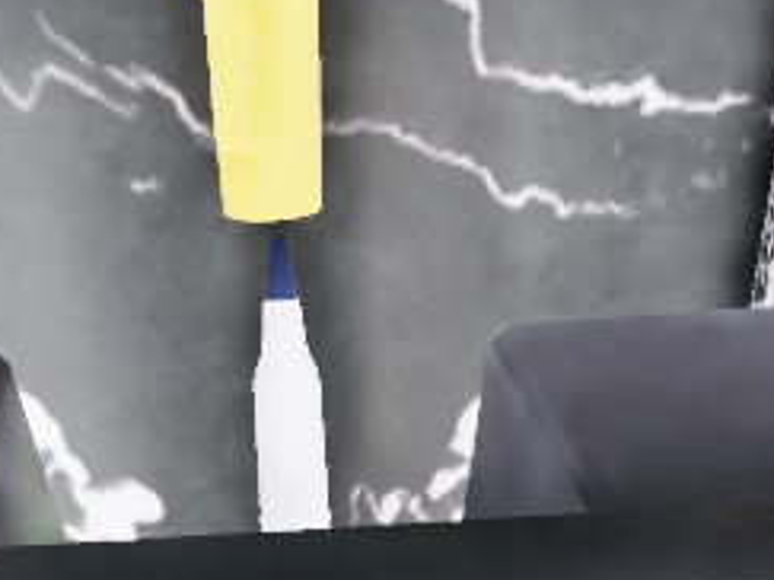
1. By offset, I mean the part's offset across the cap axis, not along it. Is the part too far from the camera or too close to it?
Too far from the camera, by 4.1 mm.
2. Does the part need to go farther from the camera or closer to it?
Closer to the camera, by 4.1 mm.
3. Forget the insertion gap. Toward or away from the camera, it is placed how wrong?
Too far away from the camera
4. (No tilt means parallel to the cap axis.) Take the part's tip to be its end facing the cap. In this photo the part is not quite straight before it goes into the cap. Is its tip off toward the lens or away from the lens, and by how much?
Away from the lens, 13.4°
